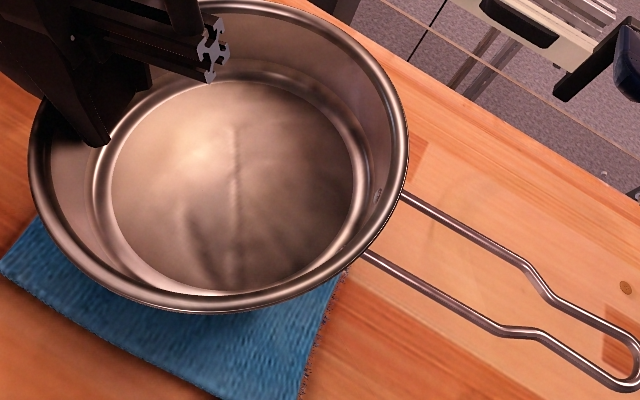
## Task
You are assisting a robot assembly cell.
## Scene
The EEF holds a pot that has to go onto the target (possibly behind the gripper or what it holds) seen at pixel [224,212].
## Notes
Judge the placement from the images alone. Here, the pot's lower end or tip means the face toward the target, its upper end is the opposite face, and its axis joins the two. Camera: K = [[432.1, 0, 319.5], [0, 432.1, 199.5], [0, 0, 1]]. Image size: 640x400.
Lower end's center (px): (236, 175)
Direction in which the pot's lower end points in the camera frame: [-0.07, 0.44, 0.89]
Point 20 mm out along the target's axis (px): (230, 185)
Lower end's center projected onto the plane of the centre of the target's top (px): (226, 212)
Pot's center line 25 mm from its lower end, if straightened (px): (247, 128)
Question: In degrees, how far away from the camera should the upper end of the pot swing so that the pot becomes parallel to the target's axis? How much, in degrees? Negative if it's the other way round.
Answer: 5
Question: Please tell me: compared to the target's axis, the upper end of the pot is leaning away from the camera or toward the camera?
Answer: Toward
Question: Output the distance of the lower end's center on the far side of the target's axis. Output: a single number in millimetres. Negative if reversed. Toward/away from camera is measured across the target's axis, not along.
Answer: 0.0
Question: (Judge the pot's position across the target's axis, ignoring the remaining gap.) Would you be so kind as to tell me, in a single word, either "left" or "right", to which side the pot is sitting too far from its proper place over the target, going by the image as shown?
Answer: right
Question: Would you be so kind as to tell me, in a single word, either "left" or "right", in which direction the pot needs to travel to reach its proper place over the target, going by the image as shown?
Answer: left
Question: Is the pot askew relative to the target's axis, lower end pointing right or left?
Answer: Right
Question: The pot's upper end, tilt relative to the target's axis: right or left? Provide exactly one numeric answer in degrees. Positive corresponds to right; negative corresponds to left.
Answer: -12
